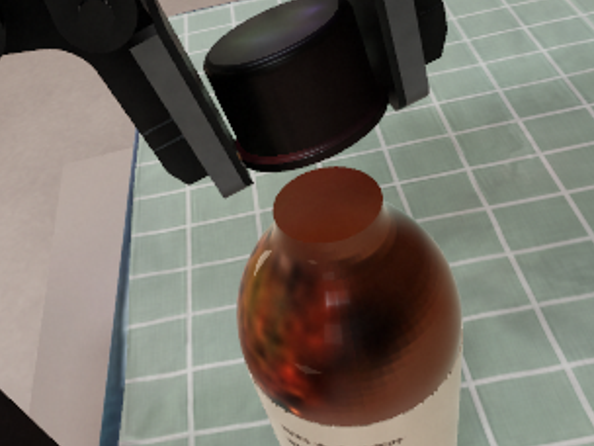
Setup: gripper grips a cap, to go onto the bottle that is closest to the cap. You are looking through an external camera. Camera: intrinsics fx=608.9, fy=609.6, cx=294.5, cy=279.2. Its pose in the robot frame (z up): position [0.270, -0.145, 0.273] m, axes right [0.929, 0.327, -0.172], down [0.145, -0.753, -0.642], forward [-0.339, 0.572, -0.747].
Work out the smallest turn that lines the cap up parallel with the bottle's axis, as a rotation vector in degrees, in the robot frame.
[4, 13, 0]
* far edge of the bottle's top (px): (320, 167)
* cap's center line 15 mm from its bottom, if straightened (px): (299, 59)
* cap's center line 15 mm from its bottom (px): (284, 58)
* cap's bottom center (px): (311, 124)
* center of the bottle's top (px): (326, 202)
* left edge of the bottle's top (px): (271, 213)

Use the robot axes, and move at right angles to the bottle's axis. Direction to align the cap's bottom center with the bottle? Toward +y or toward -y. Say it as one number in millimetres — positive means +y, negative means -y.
0
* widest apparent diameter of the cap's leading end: 163 px
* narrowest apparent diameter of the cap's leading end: 70 px

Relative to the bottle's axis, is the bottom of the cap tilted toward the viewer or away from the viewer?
toward

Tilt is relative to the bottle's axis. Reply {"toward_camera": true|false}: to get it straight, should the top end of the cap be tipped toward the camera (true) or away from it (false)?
{"toward_camera": true}
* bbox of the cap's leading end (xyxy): [237, 81, 388, 173]
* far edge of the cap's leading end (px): (307, 92)
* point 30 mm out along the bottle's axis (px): (306, 91)
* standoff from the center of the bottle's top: 22 mm

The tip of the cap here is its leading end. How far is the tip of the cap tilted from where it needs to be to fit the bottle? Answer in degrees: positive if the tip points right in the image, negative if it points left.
+11°

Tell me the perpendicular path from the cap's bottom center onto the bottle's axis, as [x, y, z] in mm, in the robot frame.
[0.4, 0.1, 0.0]
